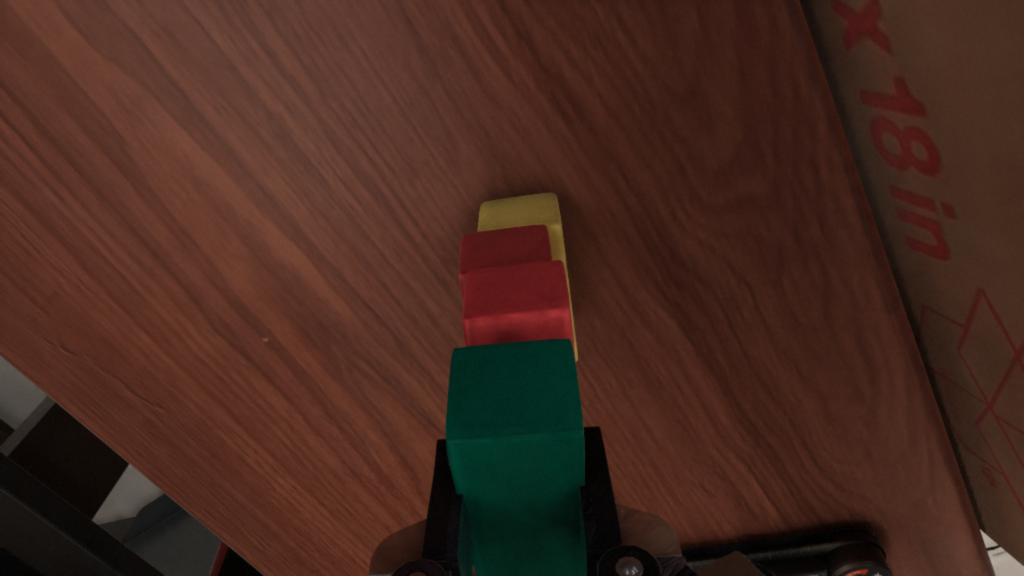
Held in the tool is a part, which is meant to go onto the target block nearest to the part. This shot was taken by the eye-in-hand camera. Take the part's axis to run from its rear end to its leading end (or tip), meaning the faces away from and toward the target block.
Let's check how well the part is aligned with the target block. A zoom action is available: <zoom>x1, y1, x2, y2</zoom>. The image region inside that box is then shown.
<zoom>310, 130, 730, 550</zoom>
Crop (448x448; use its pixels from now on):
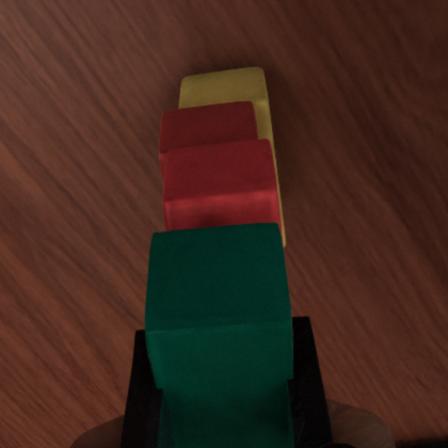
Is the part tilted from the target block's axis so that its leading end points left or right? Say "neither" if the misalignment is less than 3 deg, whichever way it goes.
neither
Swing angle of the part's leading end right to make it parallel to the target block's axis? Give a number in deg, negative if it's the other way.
1
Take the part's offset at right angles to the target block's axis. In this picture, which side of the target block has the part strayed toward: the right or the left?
It has strayed toward the left.
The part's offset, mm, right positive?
-1.8 mm
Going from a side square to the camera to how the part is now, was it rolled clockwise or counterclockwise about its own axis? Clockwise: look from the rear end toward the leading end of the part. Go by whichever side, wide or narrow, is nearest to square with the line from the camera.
Counterclockwise
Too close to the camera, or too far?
Too close.
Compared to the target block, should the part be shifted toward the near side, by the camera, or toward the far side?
Toward the far side, 2.0 mm.
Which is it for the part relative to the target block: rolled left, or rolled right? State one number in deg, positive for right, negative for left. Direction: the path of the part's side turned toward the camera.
1
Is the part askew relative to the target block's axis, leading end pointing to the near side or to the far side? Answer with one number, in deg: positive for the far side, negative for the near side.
-8
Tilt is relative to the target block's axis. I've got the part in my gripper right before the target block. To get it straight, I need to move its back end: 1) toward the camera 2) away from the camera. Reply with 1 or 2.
1
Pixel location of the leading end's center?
(224, 312)
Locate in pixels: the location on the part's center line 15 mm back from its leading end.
(227, 363)
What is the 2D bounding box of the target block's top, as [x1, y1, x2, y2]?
[158, 190, 294, 378]
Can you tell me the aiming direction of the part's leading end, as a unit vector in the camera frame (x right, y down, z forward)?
[-0.03, -0.62, 0.79]
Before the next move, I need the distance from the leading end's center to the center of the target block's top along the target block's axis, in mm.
10.2
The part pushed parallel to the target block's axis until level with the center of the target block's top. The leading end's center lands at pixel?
(224, 286)
